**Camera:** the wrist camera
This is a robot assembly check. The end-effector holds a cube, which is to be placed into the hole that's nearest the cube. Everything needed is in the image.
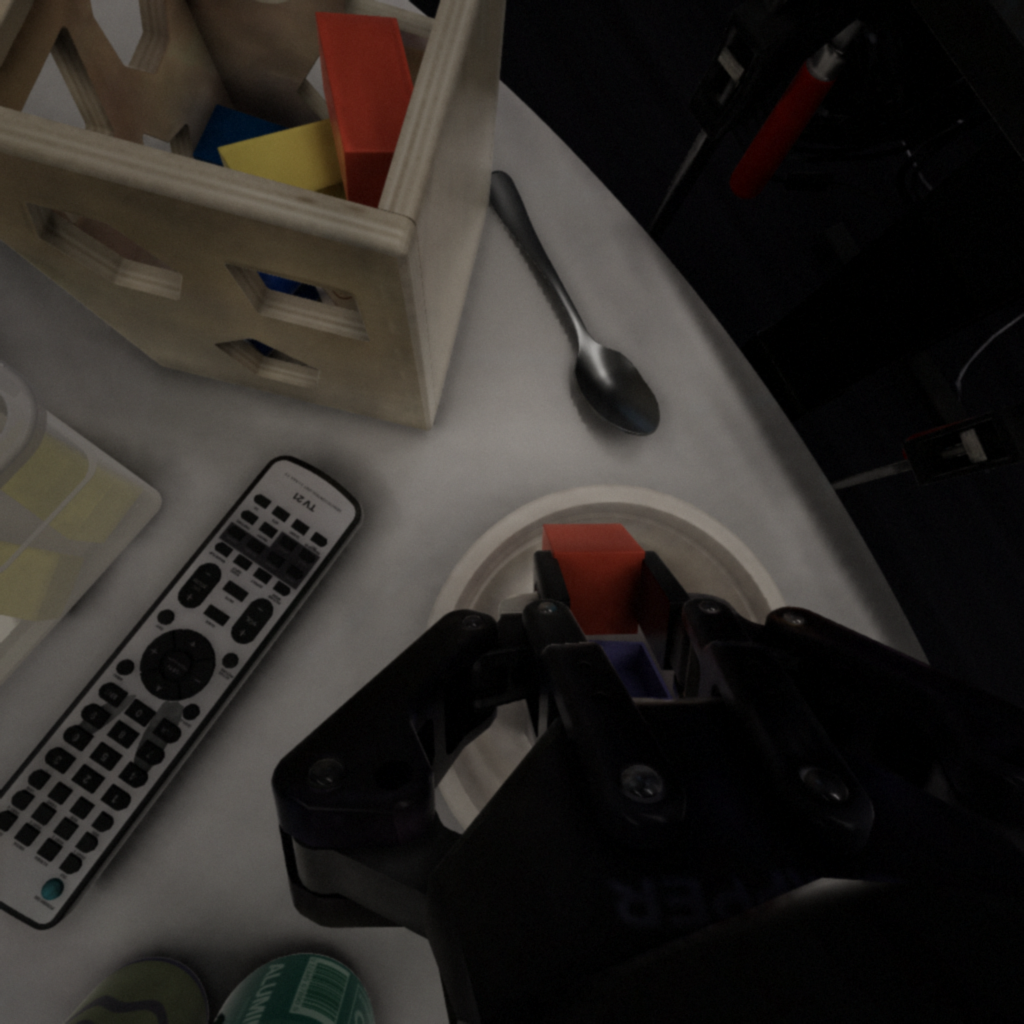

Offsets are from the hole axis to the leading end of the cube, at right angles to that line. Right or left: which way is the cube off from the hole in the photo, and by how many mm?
Left, 13.2 mm

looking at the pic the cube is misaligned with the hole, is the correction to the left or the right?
to the right

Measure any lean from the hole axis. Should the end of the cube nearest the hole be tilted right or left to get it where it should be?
left

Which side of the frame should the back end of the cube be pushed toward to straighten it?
Right

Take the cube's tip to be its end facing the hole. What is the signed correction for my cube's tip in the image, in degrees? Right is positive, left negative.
-6°

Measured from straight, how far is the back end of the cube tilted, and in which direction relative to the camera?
4°, away from the camera

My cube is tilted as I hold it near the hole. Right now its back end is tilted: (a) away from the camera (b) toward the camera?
a

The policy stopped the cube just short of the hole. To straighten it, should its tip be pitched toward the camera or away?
Its tip should be pitched away from the camera.
